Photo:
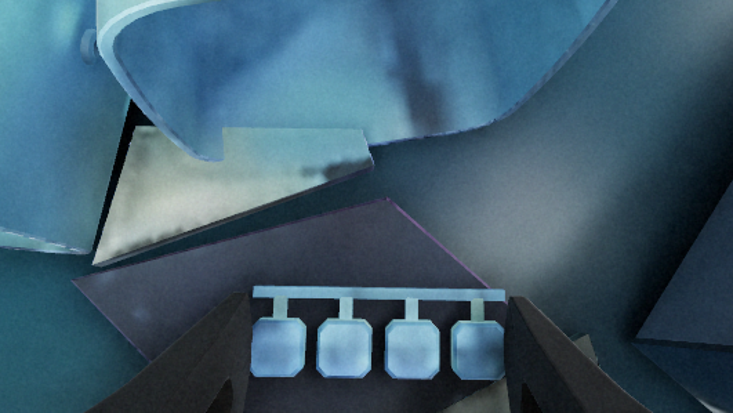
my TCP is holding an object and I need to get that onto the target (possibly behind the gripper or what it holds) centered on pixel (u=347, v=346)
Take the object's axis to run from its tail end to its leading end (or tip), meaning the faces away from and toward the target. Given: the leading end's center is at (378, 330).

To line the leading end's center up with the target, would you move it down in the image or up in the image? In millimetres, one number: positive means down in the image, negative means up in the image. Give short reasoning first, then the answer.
Leading end at (378, 330), target at (347, 346)
Gap along the axis ≈ 6.3 mm
Pushed straight on, it lands at (376, 329)
Its miss has a component of 17.1 px up in the image
Scale that way ≈ 5.09 px/mm
Offset = 17.1 / 5.09 = 3.4 mm
Answer: 3.4

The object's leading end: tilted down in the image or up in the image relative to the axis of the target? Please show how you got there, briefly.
Leading end at (378, 330)
10 mm back along its center line: (378, 338)
If it were straight, that would be at (383, 331)
The difference has a component of 6.7 px down in the image
At about 5.79 px/mm, that's 6.7 / 5.79 = 1.2 mm
Its tail end leans asin(1.2 / 10) = 7° that way, so its leading end points up in the image
Answer: up

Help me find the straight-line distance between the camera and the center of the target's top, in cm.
12.8 cm

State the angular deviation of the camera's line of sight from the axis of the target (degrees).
4 degrees

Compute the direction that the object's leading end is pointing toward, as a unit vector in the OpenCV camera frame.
[-0.01, 0.22, 0.98]
